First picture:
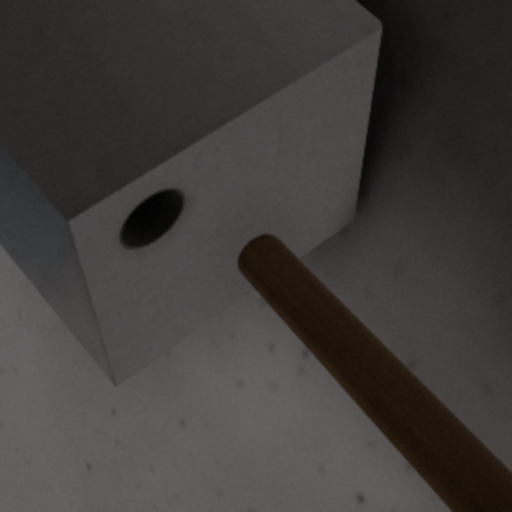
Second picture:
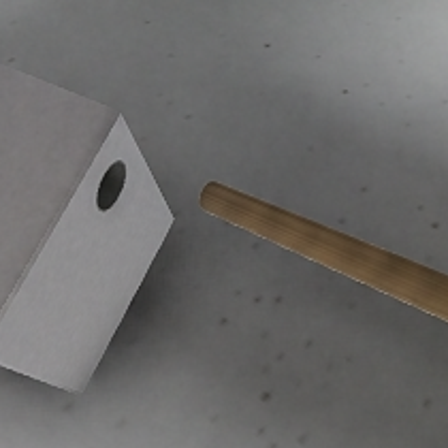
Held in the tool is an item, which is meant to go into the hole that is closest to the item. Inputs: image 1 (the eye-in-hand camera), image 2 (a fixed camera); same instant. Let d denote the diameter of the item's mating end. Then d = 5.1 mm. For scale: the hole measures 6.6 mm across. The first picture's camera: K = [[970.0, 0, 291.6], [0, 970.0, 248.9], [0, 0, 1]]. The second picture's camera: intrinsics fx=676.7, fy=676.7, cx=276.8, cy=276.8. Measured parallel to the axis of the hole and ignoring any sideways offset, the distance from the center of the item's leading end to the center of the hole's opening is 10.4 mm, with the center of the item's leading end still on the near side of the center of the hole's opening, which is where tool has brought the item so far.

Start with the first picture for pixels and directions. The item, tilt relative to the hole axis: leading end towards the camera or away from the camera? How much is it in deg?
towards, 1°
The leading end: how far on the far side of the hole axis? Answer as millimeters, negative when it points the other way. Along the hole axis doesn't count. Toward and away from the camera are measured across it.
-3.6
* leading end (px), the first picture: (252, 247)
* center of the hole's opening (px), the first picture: (152, 219)
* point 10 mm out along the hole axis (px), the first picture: (221, 294)
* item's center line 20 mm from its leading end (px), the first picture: (419, 426)
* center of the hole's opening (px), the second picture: (111, 186)
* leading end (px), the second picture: (203, 193)
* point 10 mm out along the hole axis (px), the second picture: (179, 215)
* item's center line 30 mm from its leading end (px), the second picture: (413, 283)
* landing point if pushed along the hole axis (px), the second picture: (135, 165)
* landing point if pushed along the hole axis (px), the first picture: (176, 168)
